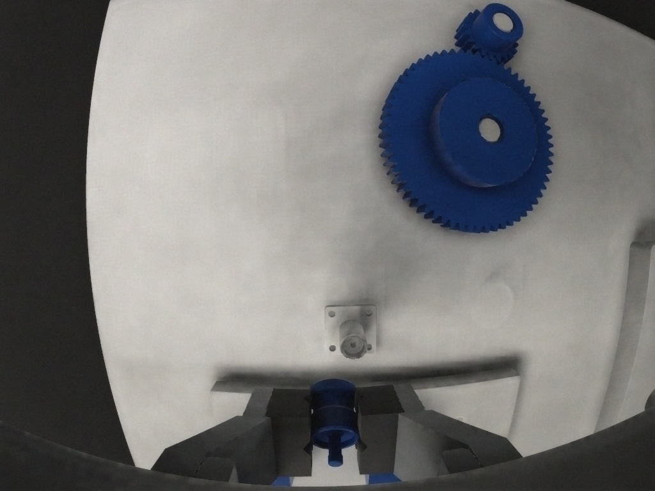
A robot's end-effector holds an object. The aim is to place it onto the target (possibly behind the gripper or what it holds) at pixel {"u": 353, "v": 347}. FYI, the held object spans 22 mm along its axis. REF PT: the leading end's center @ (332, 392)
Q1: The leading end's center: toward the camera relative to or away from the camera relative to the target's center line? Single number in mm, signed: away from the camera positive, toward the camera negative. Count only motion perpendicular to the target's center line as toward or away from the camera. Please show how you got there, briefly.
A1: Leading end at (332, 392), target at (353, 347)
Gap along the axis ≈ 12.3 mm
Pushed straight on, it lands at (332, 372)
Its miss has a component of 22.6 px away from the camera
Scale that way ≈ 2.99 px/mm
Offset = 22.6 / 2.99 = 7.6 mm
Answer: 7.6

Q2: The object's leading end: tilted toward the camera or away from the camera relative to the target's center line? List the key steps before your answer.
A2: Leading end at (332, 392)
20 mm back along its center line: (335, 458)
If it were straight, that would be at (333, 436)
The difference has a component of 26.9 px away from the camera
At about 3.27 px/mm, that's 26.9 / 3.27 = 8.2 mm
Its back end leans asin(8.2 / 20) = 24° that way, so its leading end points toward the camera
Answer: toward

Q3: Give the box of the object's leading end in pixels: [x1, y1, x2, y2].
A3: [307, 377, 358, 406]

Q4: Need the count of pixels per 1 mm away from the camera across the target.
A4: 3.1

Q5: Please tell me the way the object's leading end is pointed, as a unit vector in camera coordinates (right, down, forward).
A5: [-0.02, -0.49, 0.87]

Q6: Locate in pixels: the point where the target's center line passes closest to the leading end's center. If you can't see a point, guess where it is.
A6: (357, 365)
